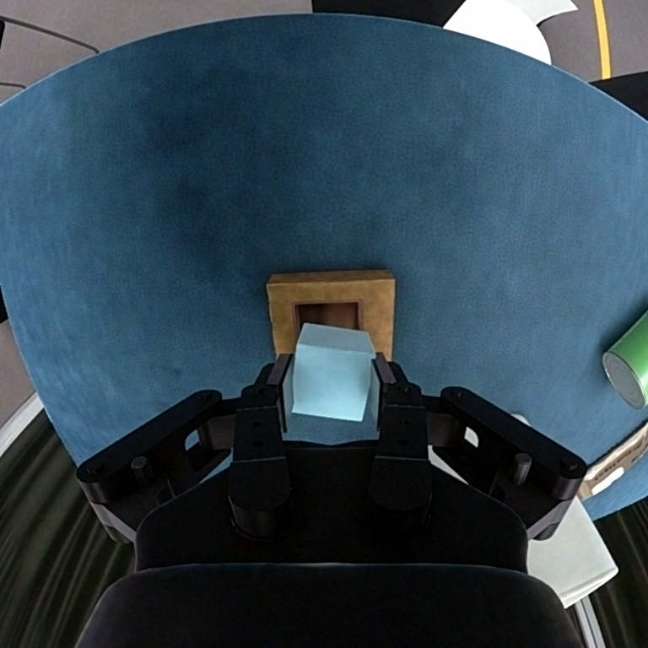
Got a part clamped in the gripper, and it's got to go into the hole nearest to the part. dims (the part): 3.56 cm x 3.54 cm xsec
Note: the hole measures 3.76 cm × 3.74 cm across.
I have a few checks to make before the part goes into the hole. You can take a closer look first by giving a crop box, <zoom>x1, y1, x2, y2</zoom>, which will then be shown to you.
<zoom>230, 240, 410, 420</zoom>
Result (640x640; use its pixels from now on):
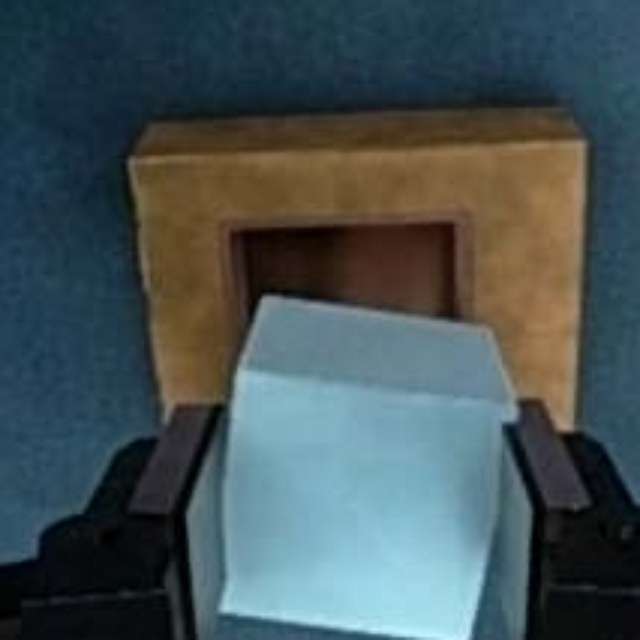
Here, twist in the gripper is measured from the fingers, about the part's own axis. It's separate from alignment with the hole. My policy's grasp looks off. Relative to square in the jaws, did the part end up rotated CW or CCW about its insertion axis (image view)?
CW
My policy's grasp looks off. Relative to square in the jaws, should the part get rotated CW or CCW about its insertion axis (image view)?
CCW
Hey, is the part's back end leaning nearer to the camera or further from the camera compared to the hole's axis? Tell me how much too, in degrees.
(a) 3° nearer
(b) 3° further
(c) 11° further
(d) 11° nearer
d
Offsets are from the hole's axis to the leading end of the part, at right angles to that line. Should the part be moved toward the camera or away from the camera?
toward the camera
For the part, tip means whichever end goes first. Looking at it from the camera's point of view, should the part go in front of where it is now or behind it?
front
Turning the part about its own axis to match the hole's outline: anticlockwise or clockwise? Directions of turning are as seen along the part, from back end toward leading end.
Anticlockwise
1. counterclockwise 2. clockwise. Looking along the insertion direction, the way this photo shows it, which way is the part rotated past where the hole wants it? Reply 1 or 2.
2
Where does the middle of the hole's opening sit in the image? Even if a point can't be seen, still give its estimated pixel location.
[350, 328]
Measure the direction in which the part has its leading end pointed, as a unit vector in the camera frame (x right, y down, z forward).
[0.03, -0.26, 0.97]
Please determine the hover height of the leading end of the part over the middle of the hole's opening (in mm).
15 mm
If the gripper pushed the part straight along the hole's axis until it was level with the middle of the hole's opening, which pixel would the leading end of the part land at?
[360, 370]
